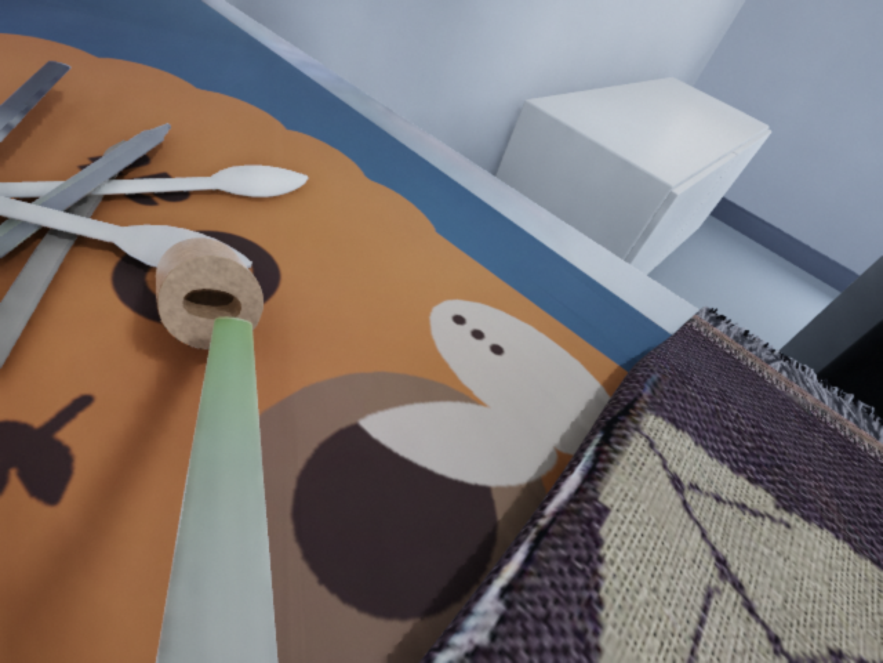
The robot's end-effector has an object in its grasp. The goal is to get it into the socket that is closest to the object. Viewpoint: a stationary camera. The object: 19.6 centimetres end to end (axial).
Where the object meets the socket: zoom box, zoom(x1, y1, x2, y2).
zoom(130, 240, 290, 400)
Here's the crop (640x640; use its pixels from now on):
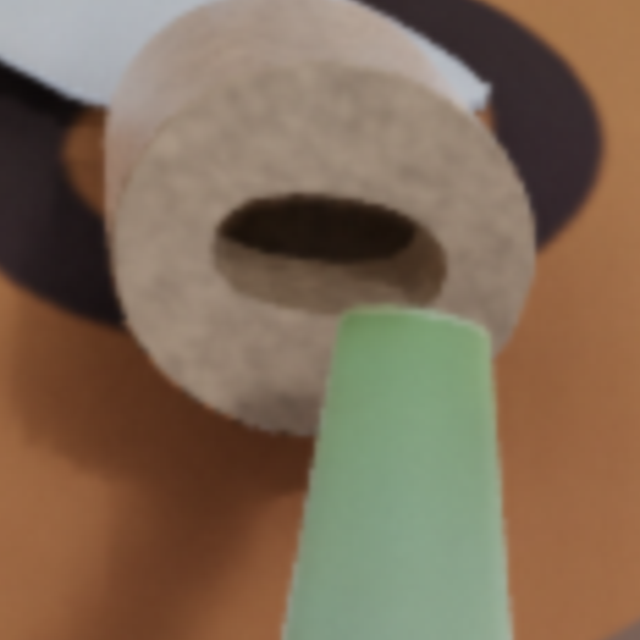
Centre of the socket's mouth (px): (333, 255)
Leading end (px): (415, 327)
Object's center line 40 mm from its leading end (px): (412, 586)
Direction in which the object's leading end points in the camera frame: [-0.37, -0.29, 0.88]
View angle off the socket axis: 16°
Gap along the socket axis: 17.5 mm
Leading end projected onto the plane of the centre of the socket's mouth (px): (379, 251)
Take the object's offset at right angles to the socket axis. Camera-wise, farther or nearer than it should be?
Farther
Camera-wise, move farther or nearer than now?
Nearer
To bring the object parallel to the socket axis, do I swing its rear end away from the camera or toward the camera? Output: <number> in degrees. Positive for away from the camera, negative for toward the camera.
4
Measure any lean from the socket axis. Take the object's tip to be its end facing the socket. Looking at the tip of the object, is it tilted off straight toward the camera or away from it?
Away
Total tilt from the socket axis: 8°
